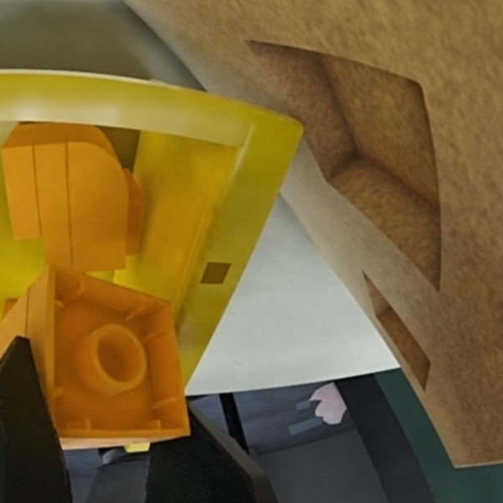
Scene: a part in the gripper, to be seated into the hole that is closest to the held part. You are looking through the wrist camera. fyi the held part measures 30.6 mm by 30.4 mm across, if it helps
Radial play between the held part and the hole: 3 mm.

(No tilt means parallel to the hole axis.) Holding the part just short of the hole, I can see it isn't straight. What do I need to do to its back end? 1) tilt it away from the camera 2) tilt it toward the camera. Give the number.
2

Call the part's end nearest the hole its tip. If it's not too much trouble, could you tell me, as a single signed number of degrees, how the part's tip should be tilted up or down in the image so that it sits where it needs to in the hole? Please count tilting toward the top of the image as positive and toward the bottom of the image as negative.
+5°

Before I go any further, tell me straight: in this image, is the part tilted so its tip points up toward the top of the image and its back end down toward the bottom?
No

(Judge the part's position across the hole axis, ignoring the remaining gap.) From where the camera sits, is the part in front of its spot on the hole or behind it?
behind

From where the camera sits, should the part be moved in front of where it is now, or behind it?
in front

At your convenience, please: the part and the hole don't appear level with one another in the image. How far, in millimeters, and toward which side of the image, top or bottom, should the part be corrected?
Toward the top, 3.7 mm
